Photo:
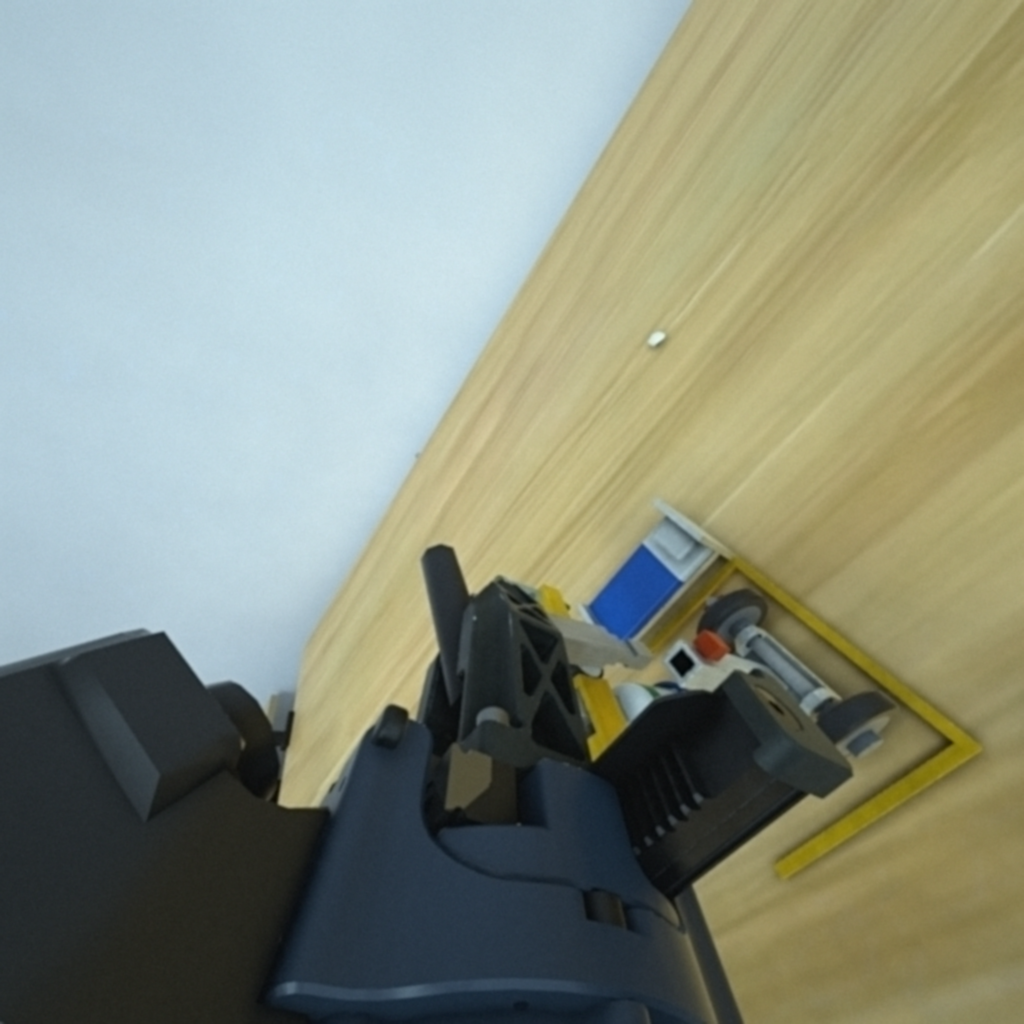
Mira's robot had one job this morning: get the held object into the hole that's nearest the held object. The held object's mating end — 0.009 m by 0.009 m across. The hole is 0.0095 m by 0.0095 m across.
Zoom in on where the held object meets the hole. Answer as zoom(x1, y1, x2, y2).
zoom(570, 600, 710, 740)
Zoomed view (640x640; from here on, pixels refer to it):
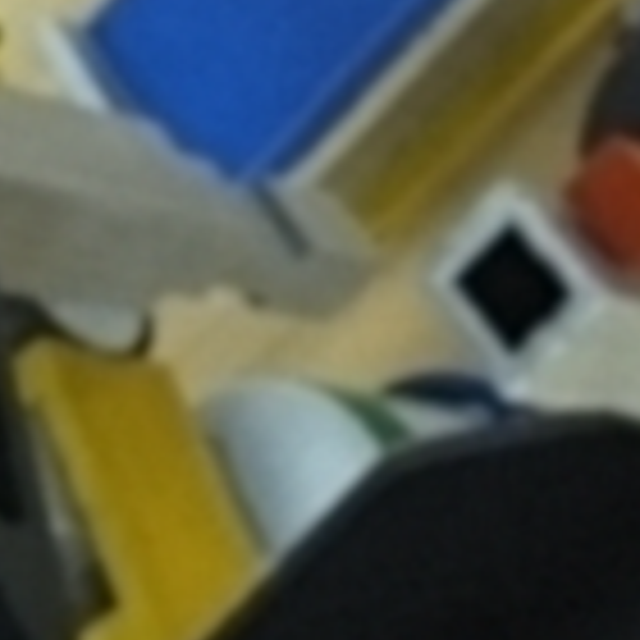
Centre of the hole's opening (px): (504, 285)
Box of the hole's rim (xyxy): [437, 210, 575, 363]
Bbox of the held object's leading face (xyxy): [306, 208, 396, 316]
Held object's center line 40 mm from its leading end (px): (80, 202)
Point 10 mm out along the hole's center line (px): (448, 271)
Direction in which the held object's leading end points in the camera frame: [0.78, 0.33, 0.52]
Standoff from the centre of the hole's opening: 13.1 mm
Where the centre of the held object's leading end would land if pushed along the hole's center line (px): (424, 280)
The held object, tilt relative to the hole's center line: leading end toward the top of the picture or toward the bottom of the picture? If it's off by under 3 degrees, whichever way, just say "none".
none
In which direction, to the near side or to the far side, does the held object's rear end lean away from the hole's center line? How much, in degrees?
Far side, 0.3 degrees
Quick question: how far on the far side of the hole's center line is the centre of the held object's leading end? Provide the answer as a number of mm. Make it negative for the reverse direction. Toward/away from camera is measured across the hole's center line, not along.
+8.6
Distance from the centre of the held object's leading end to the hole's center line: 8.7 mm
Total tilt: 1.0 degrees
